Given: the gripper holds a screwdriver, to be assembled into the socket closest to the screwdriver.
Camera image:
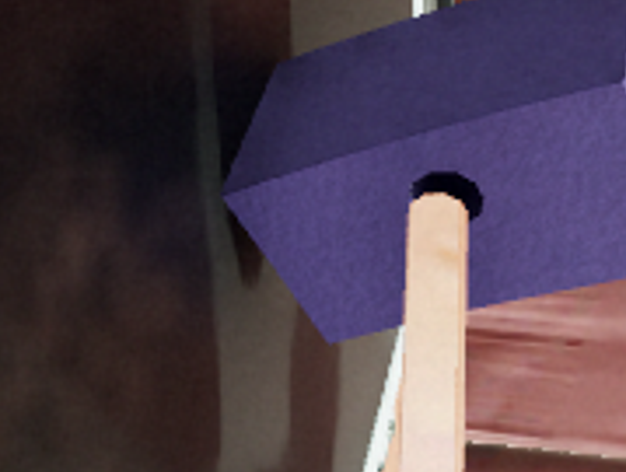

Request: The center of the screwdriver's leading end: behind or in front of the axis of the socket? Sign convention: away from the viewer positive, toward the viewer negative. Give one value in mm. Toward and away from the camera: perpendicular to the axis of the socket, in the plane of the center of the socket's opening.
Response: -4

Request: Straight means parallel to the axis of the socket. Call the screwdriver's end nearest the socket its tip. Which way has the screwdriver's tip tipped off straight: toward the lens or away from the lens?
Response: Toward the lens, by 7°.

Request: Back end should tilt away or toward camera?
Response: toward

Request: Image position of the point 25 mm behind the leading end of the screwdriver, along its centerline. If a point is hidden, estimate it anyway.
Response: [439, 400]

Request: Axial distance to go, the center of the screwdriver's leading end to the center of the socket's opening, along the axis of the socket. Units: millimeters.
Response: 7 mm

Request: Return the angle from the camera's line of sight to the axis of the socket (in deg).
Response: 38°

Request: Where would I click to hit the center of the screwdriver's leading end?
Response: [437, 212]

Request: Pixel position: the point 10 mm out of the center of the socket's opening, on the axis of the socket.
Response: [432, 255]

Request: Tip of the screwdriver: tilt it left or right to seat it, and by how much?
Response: Right by 10°

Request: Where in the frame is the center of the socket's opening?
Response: [445, 199]

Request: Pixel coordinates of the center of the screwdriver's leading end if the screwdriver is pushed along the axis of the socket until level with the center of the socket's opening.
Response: [446, 174]

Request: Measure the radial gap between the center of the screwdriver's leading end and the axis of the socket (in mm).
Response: 4 mm
